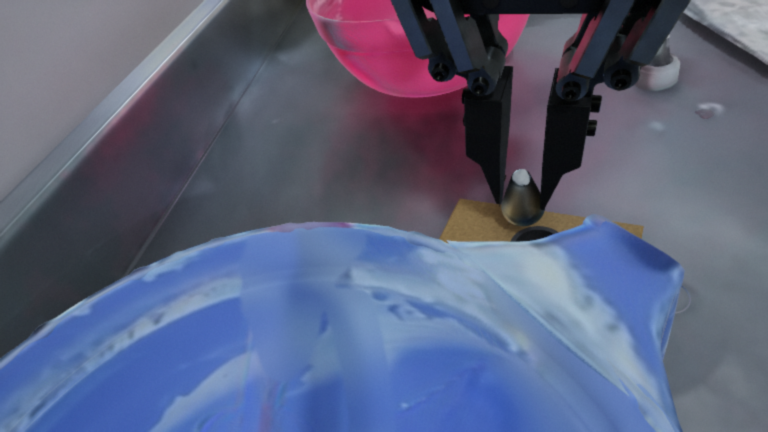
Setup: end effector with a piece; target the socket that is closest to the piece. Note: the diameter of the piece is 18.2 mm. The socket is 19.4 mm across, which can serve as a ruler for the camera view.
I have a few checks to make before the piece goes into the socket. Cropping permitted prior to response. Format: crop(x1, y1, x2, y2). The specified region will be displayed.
crop(430, 120, 620, 310)
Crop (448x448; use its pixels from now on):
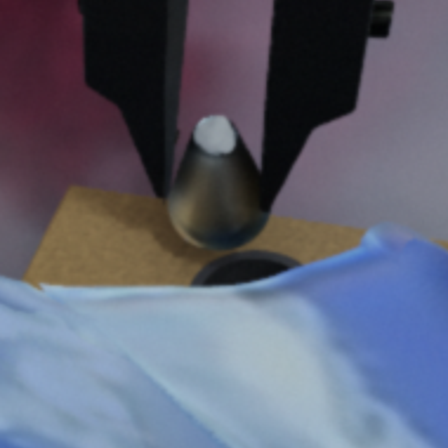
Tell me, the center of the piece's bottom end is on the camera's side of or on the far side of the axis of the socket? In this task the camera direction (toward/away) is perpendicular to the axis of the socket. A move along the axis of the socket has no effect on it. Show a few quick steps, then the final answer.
Leading end at [219, 204], socket at [253, 297]
Gap along the axis ≈ 12.3 mm
Pushed straight in, it lands at [222, 250]
Its miss has a component of 49.2 px away from the camera
Scale that way ≈ 4.01 px/mm
Offset = 49.2 / 4.01 = 12.3 mm
Answer: Far side
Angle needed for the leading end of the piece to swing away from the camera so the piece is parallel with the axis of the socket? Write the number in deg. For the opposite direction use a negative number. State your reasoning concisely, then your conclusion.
If it were straight, the piece would be seen about 45° from end-on
It's seen about 23° from end-on
Its upper end leans 45 - 23 = 22° towards the camera, so its leading end points away from the camera
Answer: -22
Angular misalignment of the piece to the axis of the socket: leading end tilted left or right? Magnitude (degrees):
Left, 1°
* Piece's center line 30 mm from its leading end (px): [214, 131]
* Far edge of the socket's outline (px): [250, 258]
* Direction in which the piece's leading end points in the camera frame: [0.28, 0.37, 0.88]
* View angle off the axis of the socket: 40°
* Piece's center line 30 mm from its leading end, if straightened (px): [209, 77]
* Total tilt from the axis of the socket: 22°
